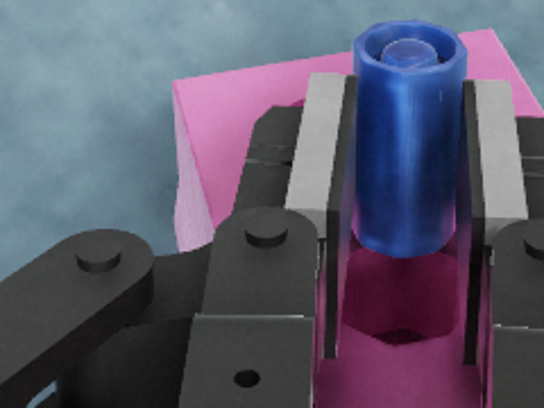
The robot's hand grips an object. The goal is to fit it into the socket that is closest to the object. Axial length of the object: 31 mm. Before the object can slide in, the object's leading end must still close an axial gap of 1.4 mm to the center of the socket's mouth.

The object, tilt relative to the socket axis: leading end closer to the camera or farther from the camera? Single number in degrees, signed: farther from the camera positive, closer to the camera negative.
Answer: -8
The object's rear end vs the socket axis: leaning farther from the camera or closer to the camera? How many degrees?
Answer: 8 degrees farther
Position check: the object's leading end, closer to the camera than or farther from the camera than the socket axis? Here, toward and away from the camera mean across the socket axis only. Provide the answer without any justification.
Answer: Farther
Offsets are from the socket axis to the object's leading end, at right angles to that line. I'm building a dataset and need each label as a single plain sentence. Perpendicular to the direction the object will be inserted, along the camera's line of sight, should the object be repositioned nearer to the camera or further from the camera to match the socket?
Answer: It should be repositioned nearer to the camera.
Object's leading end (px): (402, 227)
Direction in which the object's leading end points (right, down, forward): [-0.03, 0.92, 0.40]
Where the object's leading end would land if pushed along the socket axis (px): (402, 234)
